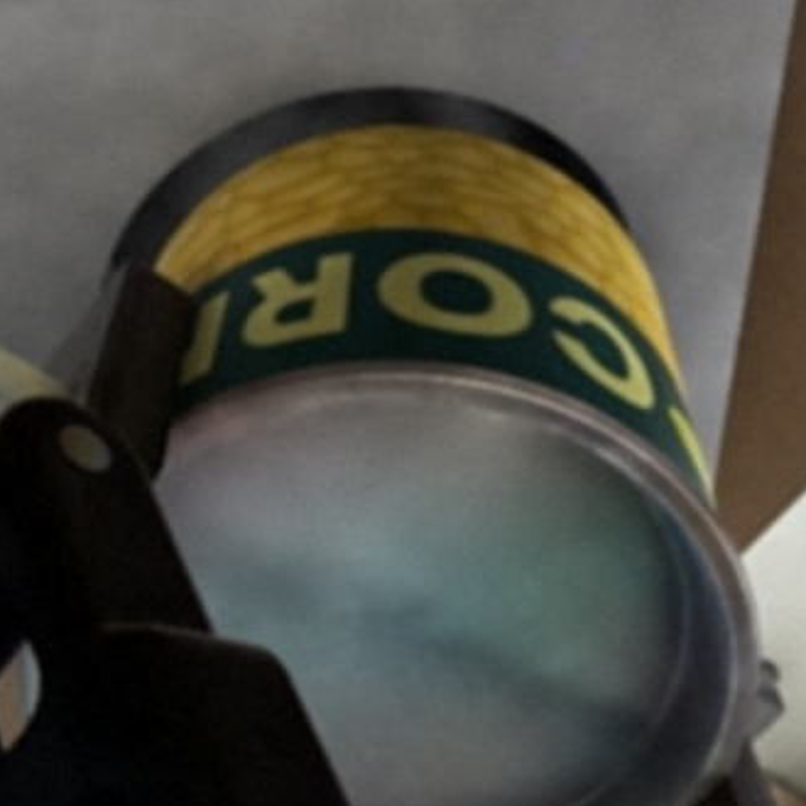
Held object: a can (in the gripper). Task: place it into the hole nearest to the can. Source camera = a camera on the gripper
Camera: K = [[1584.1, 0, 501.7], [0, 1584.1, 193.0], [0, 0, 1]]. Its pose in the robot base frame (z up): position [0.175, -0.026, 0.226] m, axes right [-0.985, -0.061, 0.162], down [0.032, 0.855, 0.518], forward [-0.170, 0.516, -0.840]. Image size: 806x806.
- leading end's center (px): (402, 368)
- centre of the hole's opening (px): (376, 328)
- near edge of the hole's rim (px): (335, 90)
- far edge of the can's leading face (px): (434, 579)
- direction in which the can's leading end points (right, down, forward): [-0.04, -0.41, 0.91]
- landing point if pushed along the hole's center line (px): (396, 333)
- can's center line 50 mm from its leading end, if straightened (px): (460, 690)
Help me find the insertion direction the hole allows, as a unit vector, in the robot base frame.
[0.00, 0.00, -1.00]
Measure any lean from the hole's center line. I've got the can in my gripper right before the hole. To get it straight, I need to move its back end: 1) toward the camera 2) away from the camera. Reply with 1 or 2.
2
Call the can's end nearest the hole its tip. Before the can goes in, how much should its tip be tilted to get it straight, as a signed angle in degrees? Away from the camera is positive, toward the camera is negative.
-8°
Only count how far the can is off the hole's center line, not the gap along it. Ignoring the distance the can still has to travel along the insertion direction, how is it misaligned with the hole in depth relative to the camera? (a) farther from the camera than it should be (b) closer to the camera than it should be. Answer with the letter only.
a
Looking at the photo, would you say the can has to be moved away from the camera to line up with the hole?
No
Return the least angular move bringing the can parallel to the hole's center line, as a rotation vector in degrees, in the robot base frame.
[-7, -7, 0]
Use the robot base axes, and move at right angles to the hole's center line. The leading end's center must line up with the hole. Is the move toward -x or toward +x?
+x
